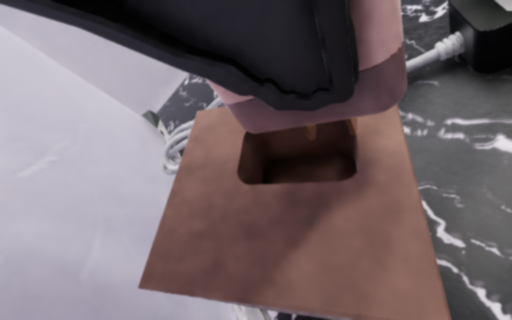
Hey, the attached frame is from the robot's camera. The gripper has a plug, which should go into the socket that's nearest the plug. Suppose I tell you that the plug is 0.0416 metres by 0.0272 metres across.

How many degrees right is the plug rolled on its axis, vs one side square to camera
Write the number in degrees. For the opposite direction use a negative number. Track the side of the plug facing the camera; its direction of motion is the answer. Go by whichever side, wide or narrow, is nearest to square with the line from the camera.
-22
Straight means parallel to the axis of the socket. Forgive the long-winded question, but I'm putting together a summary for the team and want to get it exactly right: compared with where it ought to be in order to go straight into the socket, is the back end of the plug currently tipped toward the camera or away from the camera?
Away
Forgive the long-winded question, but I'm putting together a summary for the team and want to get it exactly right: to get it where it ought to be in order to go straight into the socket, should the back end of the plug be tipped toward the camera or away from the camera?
Toward
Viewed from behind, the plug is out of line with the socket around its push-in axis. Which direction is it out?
Clockwise
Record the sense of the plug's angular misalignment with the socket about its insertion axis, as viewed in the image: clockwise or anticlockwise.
clockwise
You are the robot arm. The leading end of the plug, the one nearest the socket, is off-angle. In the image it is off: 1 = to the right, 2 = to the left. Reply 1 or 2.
1
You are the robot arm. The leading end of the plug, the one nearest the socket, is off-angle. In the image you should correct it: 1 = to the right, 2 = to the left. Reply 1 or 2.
2
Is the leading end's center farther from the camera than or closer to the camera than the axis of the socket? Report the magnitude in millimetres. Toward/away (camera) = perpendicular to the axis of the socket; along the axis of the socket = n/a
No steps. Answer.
closer, 3.5 mm
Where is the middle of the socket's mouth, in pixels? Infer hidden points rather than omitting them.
(294, 148)
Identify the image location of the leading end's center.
(333, 132)
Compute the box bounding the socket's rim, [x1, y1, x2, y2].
[234, 110, 362, 185]
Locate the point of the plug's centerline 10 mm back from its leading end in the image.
(324, 109)
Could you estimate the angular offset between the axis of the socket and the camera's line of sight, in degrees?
37°
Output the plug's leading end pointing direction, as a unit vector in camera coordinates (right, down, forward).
[0.49, 0.58, 0.66]
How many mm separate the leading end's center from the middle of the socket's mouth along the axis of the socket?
7.5 mm
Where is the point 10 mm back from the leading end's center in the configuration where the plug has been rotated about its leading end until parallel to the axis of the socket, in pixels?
(330, 110)
